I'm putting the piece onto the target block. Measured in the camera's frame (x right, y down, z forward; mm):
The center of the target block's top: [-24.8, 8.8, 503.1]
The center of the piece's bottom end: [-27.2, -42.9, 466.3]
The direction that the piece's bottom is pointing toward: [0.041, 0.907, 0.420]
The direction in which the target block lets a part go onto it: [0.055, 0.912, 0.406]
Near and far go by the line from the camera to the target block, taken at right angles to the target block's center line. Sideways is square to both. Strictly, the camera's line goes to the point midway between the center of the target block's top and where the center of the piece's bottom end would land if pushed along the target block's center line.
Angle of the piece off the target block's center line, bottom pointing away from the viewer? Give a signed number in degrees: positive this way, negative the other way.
+1

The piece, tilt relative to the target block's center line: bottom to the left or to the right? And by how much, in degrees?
Left, 1 degree

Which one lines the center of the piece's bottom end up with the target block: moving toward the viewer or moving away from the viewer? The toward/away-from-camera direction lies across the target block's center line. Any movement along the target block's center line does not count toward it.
Away
